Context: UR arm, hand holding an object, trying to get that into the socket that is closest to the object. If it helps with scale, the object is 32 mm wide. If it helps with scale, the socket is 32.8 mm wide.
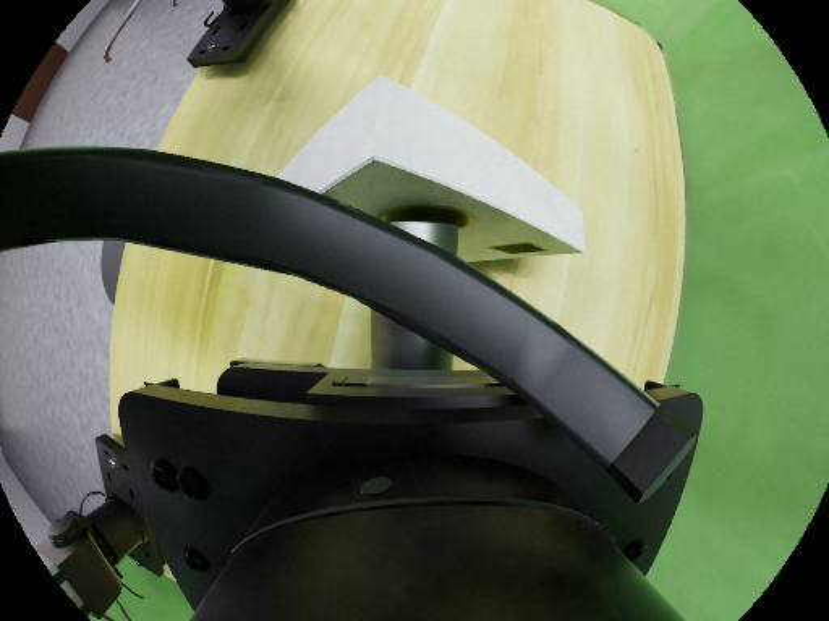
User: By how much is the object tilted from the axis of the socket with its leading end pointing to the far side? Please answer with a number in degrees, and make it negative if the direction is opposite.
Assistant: -8
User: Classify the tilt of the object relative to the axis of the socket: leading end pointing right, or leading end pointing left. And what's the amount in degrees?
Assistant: 0 degrees
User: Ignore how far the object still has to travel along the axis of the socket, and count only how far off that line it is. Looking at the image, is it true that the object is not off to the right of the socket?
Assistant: Yes
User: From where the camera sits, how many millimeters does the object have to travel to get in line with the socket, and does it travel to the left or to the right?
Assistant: 4.3 mm, to the right
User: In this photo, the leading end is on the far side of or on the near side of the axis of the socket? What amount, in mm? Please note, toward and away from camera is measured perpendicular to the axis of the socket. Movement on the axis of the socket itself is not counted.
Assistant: Hard to tell from this view: somewhere between 7.0 mm to the near side and 4.0 mm to the far side. I'd look again from closer, or from another side.
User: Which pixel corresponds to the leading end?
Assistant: (415, 226)
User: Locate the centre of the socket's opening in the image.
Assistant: (426, 220)
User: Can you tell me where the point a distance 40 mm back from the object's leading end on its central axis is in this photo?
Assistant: (412, 332)
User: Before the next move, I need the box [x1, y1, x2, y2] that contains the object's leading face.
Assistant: [371, 220, 458, 231]
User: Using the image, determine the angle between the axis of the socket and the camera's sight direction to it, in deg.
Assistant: 74 degrees
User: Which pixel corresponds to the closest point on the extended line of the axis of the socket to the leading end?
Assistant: (426, 228)
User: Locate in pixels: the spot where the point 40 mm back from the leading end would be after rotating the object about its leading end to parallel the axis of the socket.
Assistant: (412, 335)
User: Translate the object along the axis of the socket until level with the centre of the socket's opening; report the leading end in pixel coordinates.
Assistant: (415, 218)
